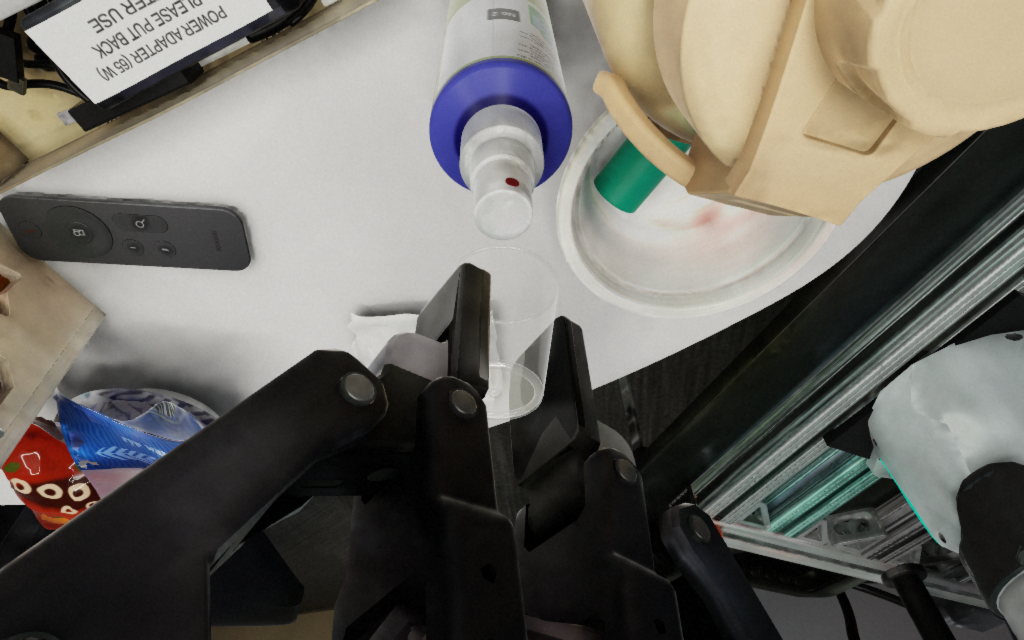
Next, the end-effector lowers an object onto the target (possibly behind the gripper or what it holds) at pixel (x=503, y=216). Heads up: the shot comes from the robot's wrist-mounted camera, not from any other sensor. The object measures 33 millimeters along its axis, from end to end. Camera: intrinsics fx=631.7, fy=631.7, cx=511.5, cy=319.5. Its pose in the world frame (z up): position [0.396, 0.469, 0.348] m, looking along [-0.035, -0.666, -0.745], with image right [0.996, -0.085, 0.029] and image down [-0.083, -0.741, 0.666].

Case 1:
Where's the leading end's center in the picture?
(504, 285)
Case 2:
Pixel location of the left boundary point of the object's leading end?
(449, 284)
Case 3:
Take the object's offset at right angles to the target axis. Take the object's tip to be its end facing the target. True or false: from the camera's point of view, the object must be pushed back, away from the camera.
True
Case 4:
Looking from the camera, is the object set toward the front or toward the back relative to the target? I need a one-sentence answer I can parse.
It is set toward the front.
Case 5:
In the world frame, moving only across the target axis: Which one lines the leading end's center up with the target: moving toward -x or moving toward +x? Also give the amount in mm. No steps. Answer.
0 mm
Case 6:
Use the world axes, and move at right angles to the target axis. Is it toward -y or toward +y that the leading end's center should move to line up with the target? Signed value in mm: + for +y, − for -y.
-2
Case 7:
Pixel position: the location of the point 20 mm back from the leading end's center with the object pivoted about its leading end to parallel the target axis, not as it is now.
(505, 340)
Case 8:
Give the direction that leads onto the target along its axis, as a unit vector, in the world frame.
[0.00, 0.00, -1.00]
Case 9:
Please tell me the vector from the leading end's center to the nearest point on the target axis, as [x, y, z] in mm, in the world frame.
[0.3, -2.1, 0.0]
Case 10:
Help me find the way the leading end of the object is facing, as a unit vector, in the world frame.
[0.09, 0.10, -0.99]
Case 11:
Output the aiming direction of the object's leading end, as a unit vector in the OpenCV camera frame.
[0.05, -0.74, 0.67]
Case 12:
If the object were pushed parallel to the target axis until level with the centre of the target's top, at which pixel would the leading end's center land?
(501, 210)
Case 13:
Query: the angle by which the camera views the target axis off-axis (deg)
32
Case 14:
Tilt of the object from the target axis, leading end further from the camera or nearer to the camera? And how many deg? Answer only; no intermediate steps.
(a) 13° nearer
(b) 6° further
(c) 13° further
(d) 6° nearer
d
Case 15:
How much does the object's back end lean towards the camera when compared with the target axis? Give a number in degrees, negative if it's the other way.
-6
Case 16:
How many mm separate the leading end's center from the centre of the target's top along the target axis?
35 mm
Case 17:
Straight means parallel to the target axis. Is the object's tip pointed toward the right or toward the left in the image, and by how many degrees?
Toward the right, 5°
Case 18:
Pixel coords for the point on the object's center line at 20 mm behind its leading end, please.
(498, 347)
